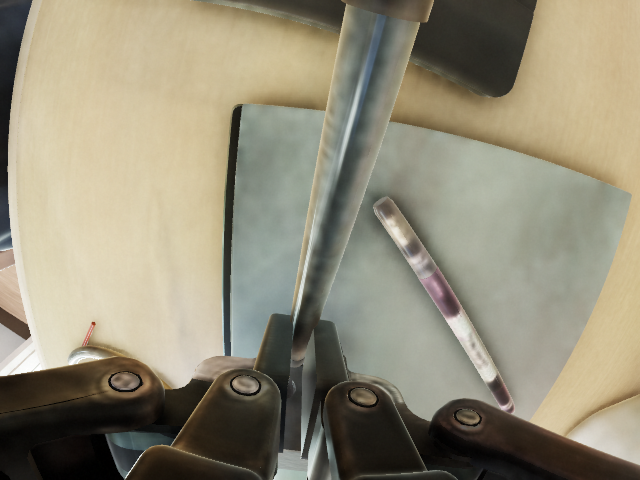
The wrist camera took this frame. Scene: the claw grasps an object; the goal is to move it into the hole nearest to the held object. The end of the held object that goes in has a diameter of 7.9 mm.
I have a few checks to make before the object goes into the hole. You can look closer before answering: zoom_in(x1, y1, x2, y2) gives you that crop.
zoom_in(250, 300, 390, 440)
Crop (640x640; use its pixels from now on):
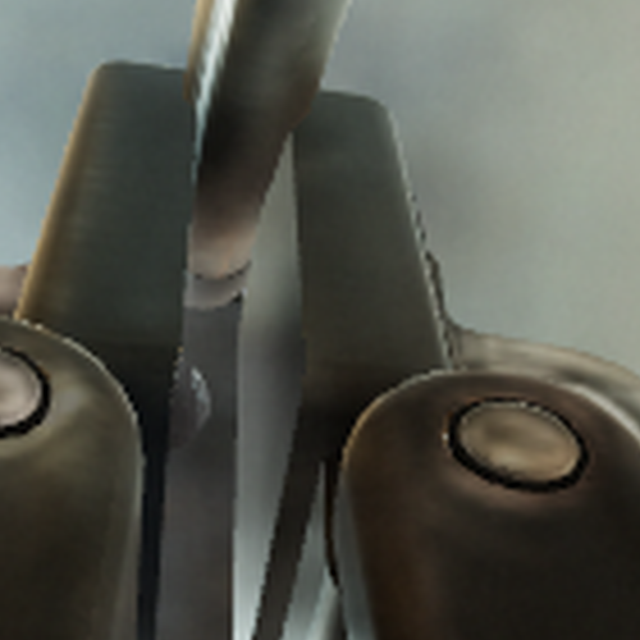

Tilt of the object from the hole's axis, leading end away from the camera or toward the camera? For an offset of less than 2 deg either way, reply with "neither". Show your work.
If it were straight, the object would be seen about 33° from end-on
It's seen about 16° from end-on
Its tail end leans 33 - 16 = 17° toward the camera, so its leading end points away from the camera
=> away

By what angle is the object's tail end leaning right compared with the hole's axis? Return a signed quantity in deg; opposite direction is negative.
4

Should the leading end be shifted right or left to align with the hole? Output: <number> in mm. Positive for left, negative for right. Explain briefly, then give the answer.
Leading end at x=201, y=266, hole at x=151, y=402
Gap along the axis ≈ 18.7 mm
Pushed straight in, it lands at x=208, y=373
Its miss has a component of 59.7 px right
Scale that way ≈ 10.87 px/mm
Offset = 59.7 / 10.87 = 5.5 mm
=> 5.5

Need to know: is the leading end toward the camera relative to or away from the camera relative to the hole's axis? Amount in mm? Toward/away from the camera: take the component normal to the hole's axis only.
2.6 mm away

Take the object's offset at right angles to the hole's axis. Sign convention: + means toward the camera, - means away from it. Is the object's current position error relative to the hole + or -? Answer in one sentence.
The error is -.
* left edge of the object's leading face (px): x=153, y=268
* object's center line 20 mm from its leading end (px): x=221, y=189
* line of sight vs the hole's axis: 28 deg
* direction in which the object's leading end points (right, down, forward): [-0.14, 0.60, 0.79]
